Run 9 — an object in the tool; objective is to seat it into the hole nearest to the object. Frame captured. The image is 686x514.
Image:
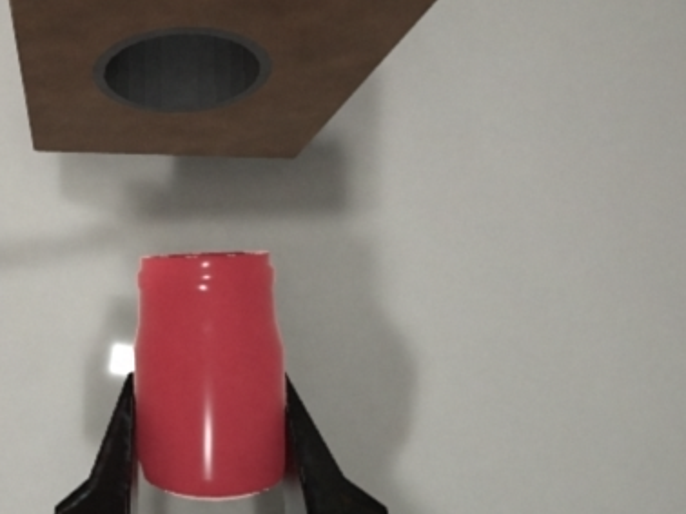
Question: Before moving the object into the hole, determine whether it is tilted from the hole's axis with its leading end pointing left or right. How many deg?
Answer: 2 degrees left
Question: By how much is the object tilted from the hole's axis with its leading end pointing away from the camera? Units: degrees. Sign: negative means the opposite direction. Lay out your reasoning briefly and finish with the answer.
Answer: If it were straight, the object would be seen about 77° from end-on
It's seen about 92° from end-on
Its rear end leans 92 - 77 = 15° farther from the camera, so its leading end points closer to the camera
So: -15
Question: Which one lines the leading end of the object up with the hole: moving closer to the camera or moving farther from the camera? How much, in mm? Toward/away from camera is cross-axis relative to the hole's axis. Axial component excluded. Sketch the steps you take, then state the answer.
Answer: Leading end at (204, 254), hole at (181, 75)
Gap along the axis ≈ 33.7 mm
Pushed straight in, it lands at (201, 82)
Its miss has a component of 7.7 px farther from the camera
Scale that way ≈ 2.5 px/mm
Offset = 7.7 / 2.5 = 3.1 mm
So: 3.1 mm closer
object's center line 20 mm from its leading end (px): (208, 362)
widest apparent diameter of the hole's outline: 157 px
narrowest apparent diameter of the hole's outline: 75 px
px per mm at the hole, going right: 5.4
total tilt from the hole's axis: 14 degrees
